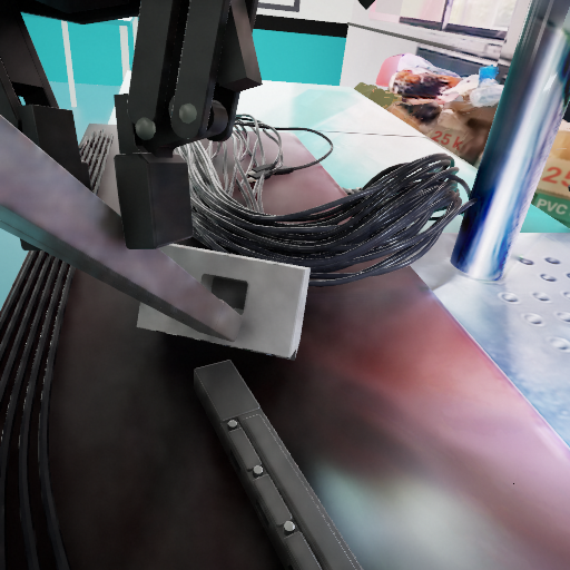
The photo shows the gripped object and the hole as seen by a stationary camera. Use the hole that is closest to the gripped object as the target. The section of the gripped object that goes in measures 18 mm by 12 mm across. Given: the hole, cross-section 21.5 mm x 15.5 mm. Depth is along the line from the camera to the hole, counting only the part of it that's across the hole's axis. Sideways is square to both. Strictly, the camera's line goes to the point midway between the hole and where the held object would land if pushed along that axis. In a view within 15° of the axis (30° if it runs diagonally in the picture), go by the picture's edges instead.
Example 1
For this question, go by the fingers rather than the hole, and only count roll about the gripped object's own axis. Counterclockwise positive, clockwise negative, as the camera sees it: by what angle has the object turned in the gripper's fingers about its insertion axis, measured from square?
-12°
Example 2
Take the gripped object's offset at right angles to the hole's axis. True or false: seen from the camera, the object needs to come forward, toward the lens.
True
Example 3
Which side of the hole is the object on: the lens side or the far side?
the far side
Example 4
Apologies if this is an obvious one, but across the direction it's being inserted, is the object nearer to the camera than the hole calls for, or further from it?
further
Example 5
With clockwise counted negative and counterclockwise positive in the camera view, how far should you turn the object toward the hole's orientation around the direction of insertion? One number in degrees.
+5°
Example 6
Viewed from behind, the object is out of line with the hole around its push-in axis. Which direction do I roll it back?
Counterclockwise
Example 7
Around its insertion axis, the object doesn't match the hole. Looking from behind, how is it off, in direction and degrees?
Clockwise by 5°
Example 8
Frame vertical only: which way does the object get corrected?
Toward the top
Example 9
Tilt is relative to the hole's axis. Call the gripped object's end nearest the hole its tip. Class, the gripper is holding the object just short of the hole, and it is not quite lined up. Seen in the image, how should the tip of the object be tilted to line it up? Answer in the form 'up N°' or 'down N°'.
up 17°
